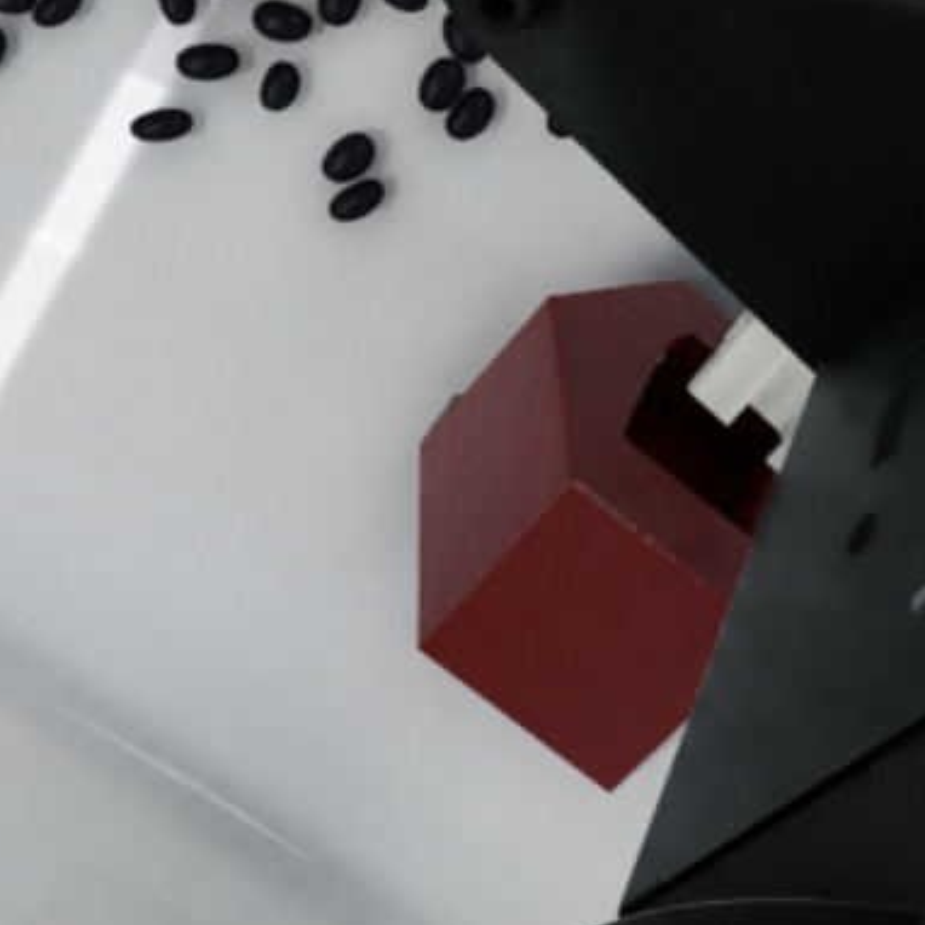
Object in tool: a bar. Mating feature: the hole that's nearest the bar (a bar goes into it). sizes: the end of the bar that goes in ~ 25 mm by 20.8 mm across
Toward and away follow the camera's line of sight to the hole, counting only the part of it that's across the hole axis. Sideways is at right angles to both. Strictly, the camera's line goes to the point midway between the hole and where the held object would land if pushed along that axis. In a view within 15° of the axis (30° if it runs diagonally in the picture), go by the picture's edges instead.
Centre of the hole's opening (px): (720, 428)
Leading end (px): (777, 397)
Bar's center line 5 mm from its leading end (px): (800, 373)
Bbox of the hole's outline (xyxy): [621, 321, 801, 554]
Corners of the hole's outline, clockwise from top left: (677, 321), (801, 422), (772, 554), (621, 435)
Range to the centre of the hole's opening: 15.9 cm
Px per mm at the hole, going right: 7.5
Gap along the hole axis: 0.0107 m
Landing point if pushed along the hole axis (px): (727, 449)
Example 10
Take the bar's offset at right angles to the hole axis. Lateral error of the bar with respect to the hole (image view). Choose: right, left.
Right
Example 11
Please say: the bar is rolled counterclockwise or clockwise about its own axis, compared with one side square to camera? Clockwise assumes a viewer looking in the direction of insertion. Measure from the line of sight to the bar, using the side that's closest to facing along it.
Counterclockwise
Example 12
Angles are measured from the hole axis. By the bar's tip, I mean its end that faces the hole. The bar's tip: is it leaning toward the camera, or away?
away
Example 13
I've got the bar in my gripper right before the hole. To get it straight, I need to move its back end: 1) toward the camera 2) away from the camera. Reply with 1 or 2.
2
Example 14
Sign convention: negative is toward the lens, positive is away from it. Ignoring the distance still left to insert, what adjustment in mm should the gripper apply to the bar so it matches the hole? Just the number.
2.2
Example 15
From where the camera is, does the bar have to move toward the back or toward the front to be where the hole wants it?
back
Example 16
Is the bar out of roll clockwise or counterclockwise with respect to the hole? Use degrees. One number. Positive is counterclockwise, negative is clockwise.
-8
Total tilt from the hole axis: 5°
